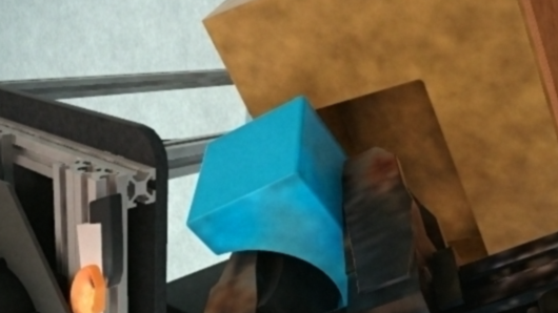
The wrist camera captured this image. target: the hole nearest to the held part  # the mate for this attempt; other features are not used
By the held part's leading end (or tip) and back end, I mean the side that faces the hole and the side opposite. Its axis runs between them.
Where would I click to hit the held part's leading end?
(318, 201)
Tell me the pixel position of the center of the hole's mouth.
(406, 192)
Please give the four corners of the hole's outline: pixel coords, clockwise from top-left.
(311, 110), (422, 78), (494, 269), (393, 284)
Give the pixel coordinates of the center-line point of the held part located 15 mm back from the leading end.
(316, 241)
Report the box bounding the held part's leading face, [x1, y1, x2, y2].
[205, 93, 417, 284]
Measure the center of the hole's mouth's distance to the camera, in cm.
17.8 cm
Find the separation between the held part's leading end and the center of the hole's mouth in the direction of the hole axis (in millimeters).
14.4
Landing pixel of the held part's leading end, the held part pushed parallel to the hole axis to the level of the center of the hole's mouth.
(330, 172)
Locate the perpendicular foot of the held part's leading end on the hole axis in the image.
(398, 223)
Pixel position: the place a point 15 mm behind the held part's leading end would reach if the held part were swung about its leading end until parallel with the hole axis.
(303, 235)
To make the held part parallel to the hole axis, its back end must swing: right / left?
left
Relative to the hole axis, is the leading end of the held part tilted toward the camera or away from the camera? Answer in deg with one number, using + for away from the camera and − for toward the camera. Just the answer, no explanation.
-3
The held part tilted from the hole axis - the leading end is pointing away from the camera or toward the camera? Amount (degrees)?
3° toward
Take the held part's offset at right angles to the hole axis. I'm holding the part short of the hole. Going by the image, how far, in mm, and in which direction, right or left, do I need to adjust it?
22.0 mm, right
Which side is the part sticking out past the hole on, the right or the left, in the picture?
left
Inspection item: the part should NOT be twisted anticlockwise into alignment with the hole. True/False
True
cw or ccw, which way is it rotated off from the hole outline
ccw
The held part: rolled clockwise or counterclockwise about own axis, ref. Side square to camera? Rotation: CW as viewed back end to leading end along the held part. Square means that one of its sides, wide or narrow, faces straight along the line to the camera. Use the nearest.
counterclockwise
